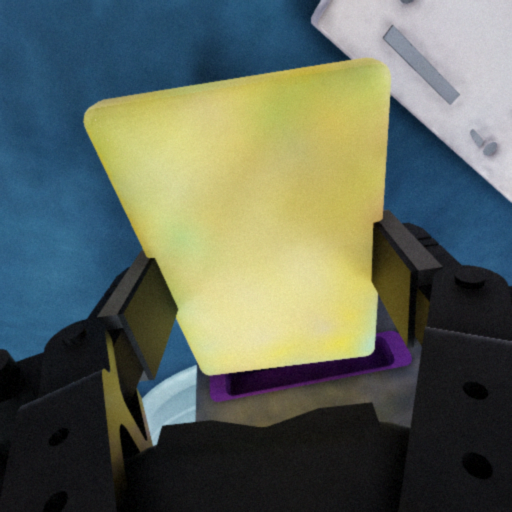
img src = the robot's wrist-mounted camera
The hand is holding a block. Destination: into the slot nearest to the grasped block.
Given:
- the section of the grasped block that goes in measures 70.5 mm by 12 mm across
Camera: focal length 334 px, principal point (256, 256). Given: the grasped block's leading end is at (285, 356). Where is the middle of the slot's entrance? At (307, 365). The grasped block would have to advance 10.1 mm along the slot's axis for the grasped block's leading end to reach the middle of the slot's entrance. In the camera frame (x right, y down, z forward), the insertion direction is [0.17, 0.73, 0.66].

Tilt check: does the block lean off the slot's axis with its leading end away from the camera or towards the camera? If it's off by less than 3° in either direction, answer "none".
Towards
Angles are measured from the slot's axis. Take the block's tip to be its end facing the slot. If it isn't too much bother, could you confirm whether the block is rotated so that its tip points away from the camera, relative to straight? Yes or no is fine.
No
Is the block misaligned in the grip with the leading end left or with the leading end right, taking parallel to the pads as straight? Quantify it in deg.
0°
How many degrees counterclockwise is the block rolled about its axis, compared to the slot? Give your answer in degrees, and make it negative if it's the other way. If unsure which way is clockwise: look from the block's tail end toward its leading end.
-5
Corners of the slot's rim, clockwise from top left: (224, 365), (383, 334), (397, 364), (226, 397)
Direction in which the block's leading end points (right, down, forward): [0.17, 0.79, 0.59]
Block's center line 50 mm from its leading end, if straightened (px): (268, 273)
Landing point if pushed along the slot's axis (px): (288, 369)
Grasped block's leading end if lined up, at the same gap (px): (305, 352)
